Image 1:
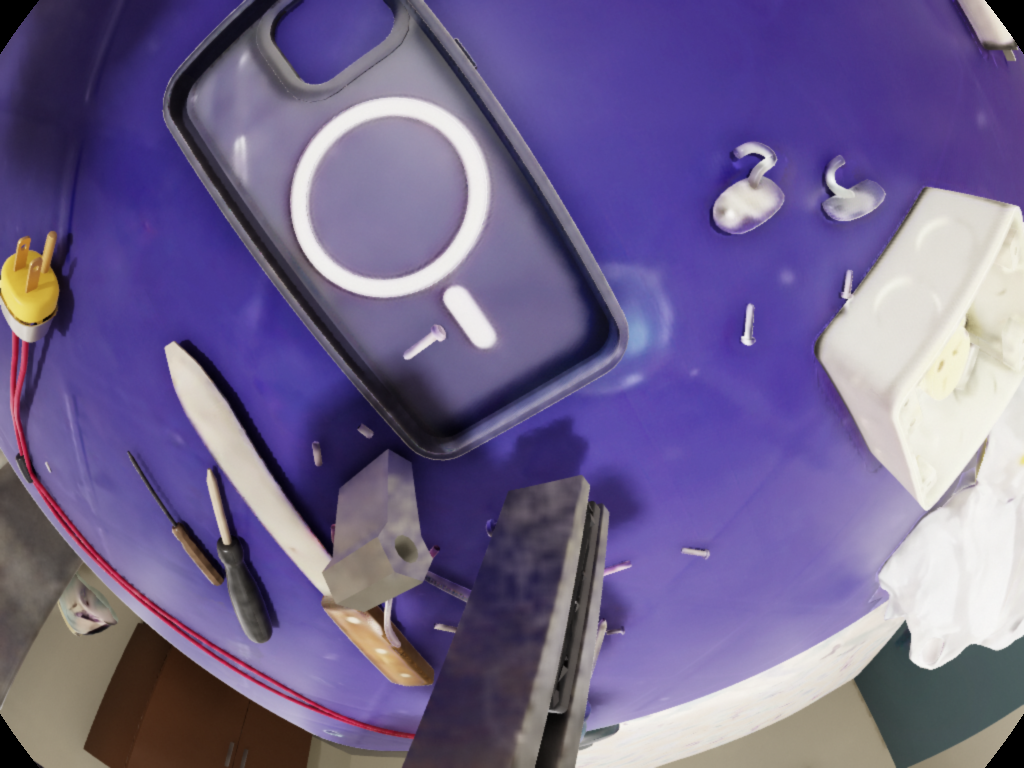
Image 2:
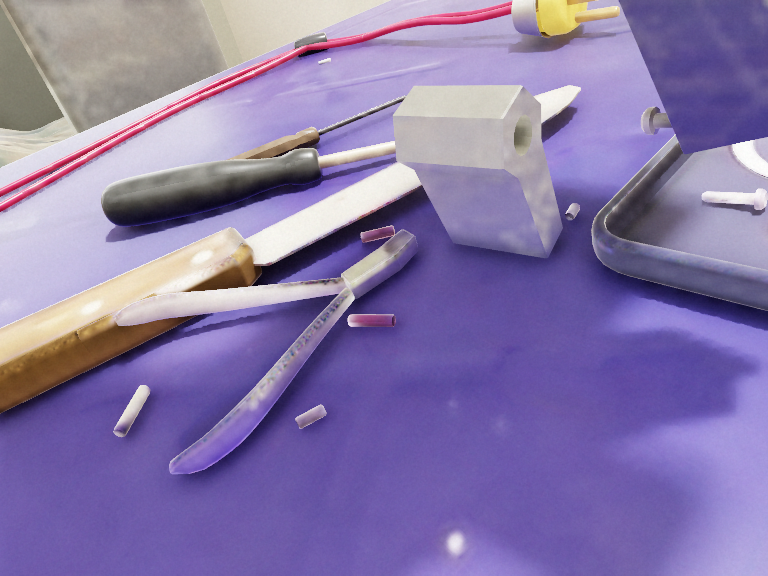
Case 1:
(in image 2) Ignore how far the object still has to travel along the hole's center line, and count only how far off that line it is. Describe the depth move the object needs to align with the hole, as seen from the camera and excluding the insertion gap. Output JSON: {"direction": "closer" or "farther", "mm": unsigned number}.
{"direction": "farther", "mm": 6.7}
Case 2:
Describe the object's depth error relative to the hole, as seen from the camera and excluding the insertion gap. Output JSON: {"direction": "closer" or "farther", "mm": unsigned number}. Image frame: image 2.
{"direction": "closer", "mm": 6.7}
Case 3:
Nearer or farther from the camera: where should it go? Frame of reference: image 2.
farther
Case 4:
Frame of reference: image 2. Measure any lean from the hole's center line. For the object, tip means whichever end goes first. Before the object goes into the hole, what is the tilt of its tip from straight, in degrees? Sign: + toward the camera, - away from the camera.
-9.4°
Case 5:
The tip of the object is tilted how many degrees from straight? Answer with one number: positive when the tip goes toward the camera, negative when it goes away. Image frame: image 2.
-9.4°
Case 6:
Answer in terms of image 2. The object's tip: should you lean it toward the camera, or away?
toward
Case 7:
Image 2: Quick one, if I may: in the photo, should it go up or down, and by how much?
Down, 3.7 mm
